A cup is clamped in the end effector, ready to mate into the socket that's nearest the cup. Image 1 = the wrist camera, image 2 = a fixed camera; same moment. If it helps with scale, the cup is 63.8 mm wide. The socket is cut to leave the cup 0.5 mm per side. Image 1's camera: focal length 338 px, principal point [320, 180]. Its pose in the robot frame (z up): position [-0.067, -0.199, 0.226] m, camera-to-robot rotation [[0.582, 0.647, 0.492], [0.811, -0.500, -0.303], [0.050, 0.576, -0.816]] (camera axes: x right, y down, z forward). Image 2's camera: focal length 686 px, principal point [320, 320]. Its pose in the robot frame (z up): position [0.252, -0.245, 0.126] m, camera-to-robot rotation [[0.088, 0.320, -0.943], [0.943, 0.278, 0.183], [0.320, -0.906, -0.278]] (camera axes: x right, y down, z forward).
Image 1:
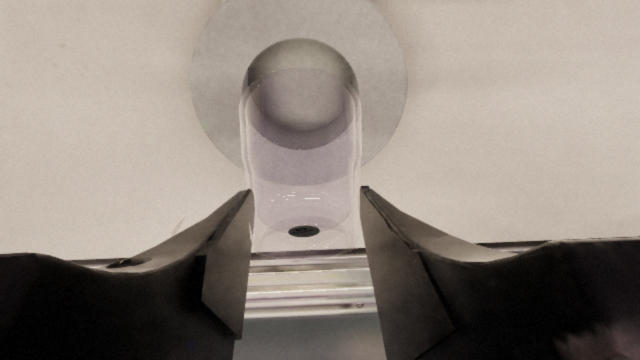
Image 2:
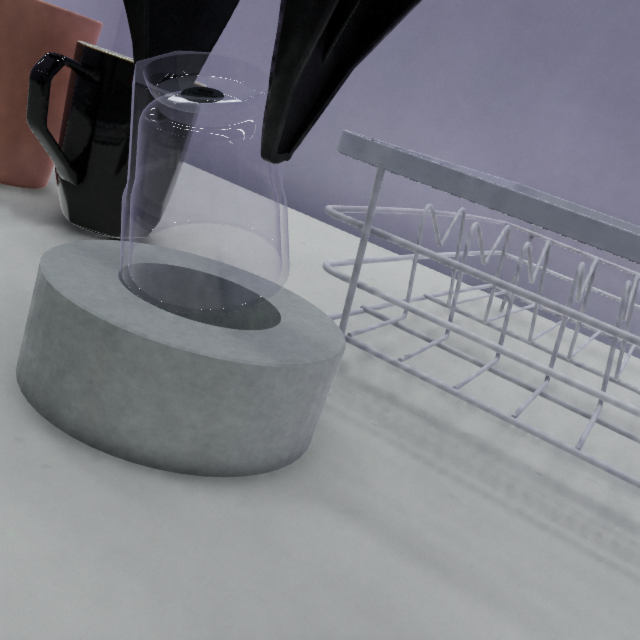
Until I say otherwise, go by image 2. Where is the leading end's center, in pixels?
[206, 262]

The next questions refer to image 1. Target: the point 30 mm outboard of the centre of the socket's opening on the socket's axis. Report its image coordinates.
[301, 123]

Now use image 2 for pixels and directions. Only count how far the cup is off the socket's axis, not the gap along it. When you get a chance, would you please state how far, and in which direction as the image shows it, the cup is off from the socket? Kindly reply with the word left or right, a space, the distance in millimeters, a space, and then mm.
left 1.9 mm

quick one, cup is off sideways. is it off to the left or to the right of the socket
to the left

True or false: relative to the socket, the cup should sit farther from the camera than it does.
True

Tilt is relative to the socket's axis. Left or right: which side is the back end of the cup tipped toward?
Left

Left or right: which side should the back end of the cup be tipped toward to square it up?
Right

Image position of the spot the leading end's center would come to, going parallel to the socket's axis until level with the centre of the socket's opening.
[197, 294]

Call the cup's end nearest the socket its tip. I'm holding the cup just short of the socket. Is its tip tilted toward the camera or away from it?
Away from the camera.

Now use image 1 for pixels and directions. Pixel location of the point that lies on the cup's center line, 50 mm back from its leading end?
[303, 198]

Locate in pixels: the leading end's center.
[300, 114]

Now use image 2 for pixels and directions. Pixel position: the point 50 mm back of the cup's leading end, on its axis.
[205, 139]

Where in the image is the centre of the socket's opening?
[202, 294]

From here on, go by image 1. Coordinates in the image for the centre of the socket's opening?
[300, 99]

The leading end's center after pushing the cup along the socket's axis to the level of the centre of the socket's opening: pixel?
[300, 104]
